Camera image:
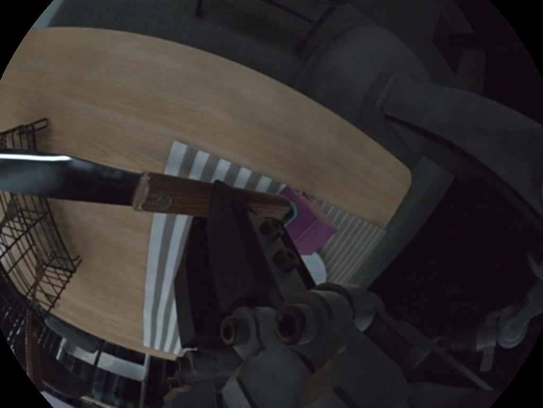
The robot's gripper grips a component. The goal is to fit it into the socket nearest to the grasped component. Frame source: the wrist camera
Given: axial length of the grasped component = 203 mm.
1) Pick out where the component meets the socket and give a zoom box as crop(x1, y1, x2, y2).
crop(250, 150, 350, 250)
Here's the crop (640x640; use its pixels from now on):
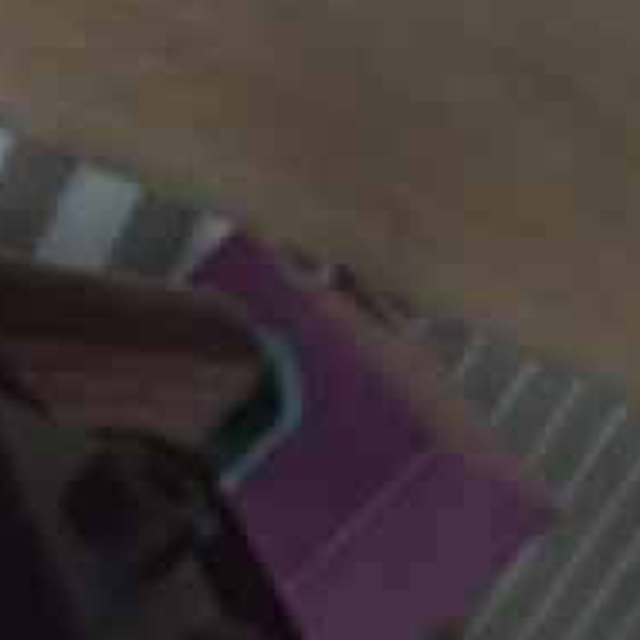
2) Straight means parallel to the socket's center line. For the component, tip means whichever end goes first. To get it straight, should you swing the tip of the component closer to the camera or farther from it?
closer
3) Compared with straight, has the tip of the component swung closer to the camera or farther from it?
farther
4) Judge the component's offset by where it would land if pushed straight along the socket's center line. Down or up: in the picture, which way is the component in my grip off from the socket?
up
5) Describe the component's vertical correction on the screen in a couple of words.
Move it down
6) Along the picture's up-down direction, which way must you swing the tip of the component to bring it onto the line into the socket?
Downward
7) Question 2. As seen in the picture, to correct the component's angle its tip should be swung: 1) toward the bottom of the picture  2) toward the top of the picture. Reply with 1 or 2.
1
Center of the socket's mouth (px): [202, 422]
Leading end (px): [197, 376]
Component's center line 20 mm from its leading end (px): [97, 363]
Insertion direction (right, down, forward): [0.52, 0.24, 0.82]
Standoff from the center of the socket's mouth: 3 mm
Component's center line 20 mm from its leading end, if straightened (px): [97, 330]
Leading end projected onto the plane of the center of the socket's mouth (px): [210, 381]
